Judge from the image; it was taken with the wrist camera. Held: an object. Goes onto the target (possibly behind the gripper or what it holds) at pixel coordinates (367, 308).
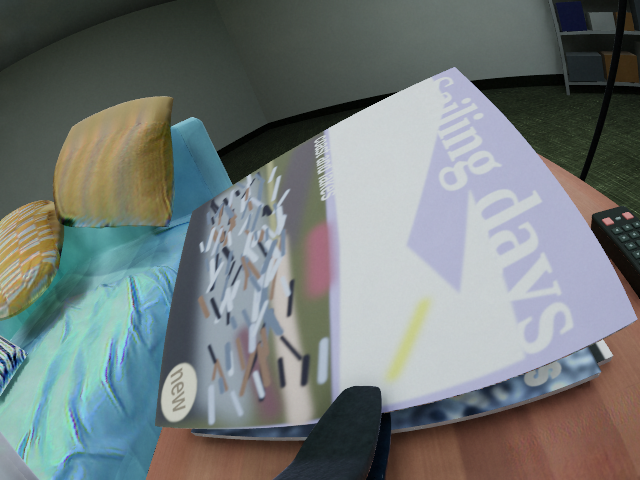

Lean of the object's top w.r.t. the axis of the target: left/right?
Left
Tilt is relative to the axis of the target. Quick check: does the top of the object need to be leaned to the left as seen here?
No.
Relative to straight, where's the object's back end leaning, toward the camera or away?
It's leaning toward the camera.
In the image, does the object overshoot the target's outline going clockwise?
Yes.
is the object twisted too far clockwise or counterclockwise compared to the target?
clockwise
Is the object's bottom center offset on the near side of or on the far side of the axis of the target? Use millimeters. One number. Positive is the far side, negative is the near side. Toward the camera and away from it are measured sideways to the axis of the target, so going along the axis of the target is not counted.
-14.4
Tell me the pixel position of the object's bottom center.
[315, 242]
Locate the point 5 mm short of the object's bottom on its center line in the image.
[310, 238]
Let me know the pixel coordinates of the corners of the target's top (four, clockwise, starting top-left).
[241, 269], [488, 198], [611, 365], [176, 444]
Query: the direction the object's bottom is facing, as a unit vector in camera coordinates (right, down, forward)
[0.52, 0.51, 0.69]
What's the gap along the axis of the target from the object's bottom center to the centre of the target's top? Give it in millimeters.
76.3 mm
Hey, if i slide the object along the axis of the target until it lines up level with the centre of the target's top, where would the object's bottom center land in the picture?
[353, 328]
